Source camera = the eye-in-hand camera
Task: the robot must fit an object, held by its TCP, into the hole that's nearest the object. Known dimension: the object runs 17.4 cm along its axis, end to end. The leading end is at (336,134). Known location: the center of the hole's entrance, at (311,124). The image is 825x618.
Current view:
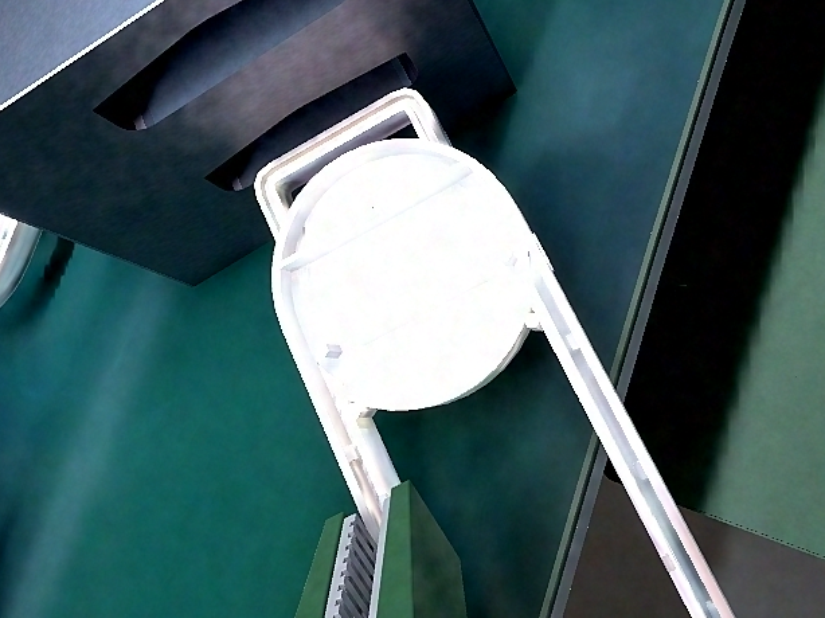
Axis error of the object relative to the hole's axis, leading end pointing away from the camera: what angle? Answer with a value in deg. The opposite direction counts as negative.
-8
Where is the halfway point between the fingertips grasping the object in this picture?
(392,549)
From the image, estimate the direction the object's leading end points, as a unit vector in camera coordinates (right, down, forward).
[-0.42, -0.87, 0.27]
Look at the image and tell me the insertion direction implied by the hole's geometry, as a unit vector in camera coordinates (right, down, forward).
[-0.41, -0.82, 0.39]
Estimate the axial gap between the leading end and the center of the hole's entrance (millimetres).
6.0 mm
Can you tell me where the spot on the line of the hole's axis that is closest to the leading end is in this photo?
(320,143)
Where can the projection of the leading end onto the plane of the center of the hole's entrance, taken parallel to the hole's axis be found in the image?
(327,116)
